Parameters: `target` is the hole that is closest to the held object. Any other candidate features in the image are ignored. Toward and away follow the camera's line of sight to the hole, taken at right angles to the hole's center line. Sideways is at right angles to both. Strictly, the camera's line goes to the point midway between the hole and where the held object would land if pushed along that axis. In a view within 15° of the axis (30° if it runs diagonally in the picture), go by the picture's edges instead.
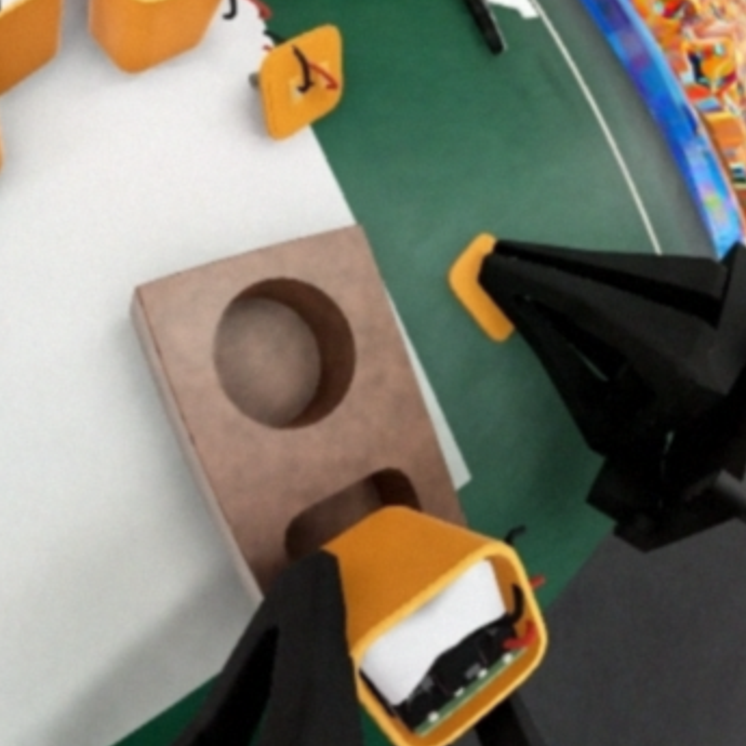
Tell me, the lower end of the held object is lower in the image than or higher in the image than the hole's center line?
Lower
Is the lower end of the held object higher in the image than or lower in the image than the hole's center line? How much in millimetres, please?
7.0 mm lower
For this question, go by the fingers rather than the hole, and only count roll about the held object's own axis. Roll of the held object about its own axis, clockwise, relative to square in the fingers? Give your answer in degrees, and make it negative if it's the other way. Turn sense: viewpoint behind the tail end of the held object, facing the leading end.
29
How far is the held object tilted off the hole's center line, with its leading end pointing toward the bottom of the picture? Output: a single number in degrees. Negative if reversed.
-7
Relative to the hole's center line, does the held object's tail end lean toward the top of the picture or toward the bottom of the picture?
Down
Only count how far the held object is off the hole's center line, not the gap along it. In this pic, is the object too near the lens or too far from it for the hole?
Too near
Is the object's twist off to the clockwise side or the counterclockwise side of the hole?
counterclockwise
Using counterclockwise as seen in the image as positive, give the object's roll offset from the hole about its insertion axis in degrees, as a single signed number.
7
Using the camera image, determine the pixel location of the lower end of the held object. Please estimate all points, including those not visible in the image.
(368, 586)
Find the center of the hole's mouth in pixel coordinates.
(367, 552)
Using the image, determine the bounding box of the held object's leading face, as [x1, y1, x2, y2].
[285, 505, 440, 661]
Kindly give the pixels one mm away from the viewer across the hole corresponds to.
3.4
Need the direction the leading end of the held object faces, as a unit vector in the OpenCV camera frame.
[-0.50, -0.07, 0.87]
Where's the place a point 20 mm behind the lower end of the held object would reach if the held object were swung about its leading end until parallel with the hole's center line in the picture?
(422, 613)
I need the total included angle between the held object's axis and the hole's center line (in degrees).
7
